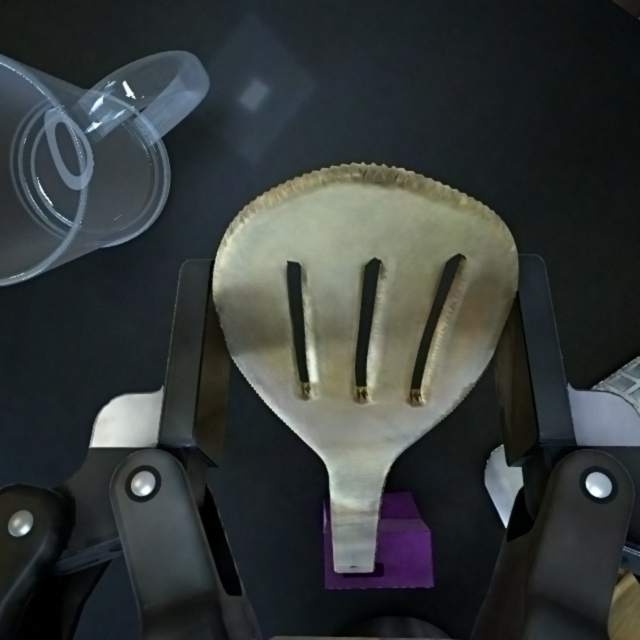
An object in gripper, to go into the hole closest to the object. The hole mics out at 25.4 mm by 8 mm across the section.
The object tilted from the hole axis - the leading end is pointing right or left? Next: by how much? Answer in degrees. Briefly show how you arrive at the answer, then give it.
Leading end at (353, 567)
50 mm back along its center line: (355, 548)
If it were straight, that would be at (355, 591)
The difference has a component of 1.0 px right
At about 1.95 px/mm, that's 1.0 / 1.95 = 0.5 mm
Its back end leans asin(0.5 / 50) = 1° that way, so its leading end points left
So: 1° left

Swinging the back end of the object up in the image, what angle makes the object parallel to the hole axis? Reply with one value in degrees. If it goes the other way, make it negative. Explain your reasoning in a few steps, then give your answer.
Leading end at (353, 567)
50 mm back along its center line: (355, 548)
If it were straight, that would be at (355, 591)
The difference has a component of 41.2 px up in the image
At about 2.06 px/mm, that's 41.2 / 2.06 = 20.0 mm
Its back end leans asin(20.0 / 50) = 24° that way, so its leading end points down in the image
So: -24

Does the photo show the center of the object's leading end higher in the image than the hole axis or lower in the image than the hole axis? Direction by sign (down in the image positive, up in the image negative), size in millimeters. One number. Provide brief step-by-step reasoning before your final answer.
Leading end at (353, 567), hole at (363, 570)
Gap along the axis ≈ 3.3 mm
Pushed straight in, it lands at (353, 565)
Its miss has a component of 4.2 px up in the image
Scale that way ≈ 1.77 px/mm
Offset = 4.2 / 1.77 = 2.4 mm
So: -2.4

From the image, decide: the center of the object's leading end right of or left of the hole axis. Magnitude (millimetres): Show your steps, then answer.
Leading end at (353, 567), hole at (363, 570)
Gap along the axis ≈ 3.3 mm
Pushed straight in, it lands at (353, 565)
Its miss has a component of 9.4 px left
Scale that way ≈ 1.67 px/mm
Offset = 9.4 / 1.67 = 5.6 mm
So: 5.6 mm left

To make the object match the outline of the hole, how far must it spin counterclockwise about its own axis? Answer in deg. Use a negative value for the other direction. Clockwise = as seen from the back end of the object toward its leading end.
+1

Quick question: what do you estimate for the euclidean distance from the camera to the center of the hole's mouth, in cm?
37.3 cm

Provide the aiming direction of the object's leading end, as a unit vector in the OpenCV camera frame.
[0.03, 0.56, 0.83]

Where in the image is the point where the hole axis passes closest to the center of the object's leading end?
(363, 571)
